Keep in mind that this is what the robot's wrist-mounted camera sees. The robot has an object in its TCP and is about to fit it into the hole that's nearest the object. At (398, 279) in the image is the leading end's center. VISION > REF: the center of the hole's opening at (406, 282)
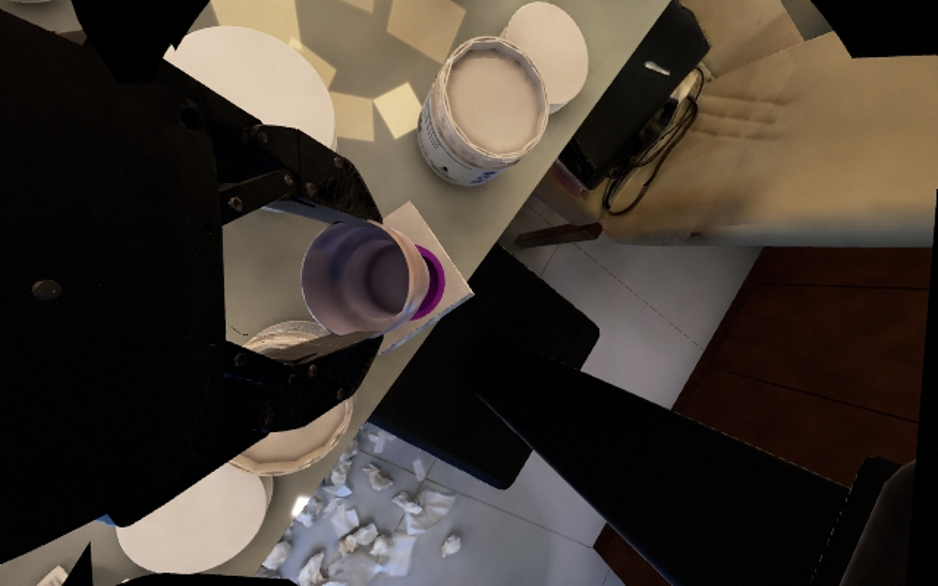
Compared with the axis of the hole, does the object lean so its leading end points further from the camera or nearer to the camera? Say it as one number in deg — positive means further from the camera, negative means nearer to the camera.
-5
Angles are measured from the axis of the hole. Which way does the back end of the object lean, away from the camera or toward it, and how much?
Away from the camera, 5 degrees.
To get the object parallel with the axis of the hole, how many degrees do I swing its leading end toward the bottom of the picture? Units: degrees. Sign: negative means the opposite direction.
8
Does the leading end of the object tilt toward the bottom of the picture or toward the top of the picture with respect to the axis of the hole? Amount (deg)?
8° up
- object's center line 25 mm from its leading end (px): (381, 279)
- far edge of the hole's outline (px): (377, 271)
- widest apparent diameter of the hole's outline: 65 px
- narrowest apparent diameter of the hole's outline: 63 px
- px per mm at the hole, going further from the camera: 1.3
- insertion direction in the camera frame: [0.08, 0.06, 1.00]
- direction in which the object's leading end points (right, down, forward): [0.20, -0.05, 0.98]
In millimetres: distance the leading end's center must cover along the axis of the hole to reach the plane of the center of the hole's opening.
Hard to tell from this far: about 11 to 38 mm. A closer look would help.
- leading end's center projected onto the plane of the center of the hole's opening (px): (406, 281)
